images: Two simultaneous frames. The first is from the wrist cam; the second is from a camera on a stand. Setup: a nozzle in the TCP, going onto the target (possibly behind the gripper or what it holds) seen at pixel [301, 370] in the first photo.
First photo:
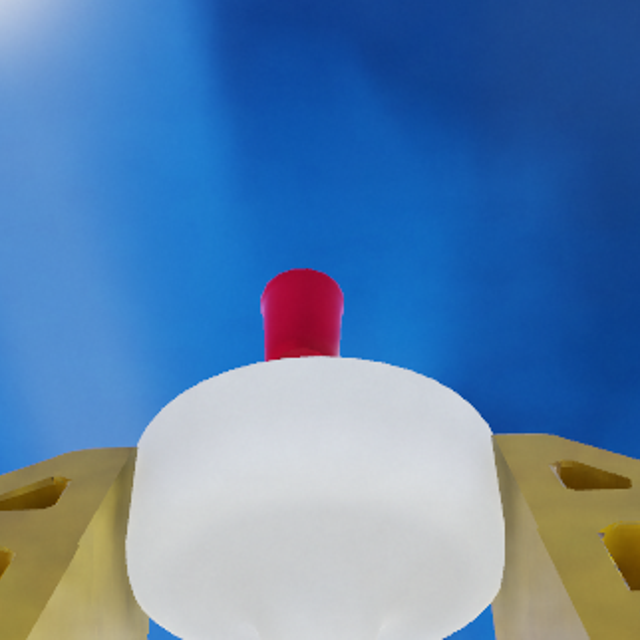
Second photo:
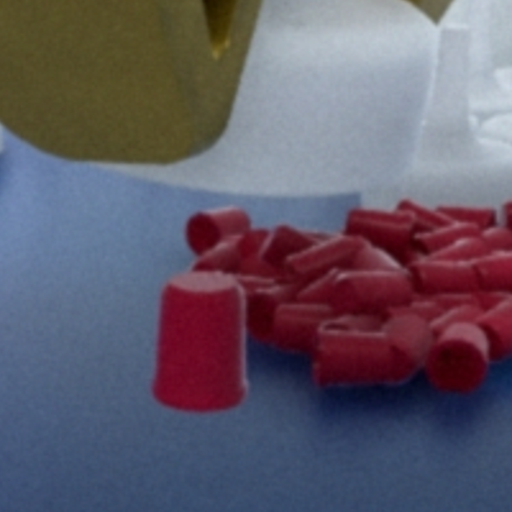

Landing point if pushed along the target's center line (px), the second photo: (216, 277)

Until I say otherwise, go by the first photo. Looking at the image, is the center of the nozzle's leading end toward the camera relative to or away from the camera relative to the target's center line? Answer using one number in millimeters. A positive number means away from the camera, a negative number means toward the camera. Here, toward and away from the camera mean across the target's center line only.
0
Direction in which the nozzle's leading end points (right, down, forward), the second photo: [-0.08, 0.89, 0.45]
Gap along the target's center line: 13 mm
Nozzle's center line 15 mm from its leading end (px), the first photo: (319, 625)
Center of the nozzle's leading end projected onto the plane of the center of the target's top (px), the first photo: (318, 373)
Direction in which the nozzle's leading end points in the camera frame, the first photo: [-0.05, -0.73, 0.68]

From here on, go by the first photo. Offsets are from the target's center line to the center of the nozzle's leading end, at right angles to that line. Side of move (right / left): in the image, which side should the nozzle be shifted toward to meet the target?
Left

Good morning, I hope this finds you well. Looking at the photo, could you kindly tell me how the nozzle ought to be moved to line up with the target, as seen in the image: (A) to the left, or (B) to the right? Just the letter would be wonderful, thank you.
A
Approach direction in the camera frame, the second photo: [0.02, 0.93, 0.38]

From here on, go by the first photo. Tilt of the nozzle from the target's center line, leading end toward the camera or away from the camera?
Toward

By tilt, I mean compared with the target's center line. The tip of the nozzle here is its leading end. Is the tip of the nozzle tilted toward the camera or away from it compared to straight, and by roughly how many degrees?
Toward the camera, 7°
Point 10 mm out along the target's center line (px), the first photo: (301, 447)
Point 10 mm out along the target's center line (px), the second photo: (205, 166)
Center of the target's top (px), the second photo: (202, 281)
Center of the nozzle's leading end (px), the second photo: (220, 133)
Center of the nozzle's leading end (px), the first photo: (318, 471)
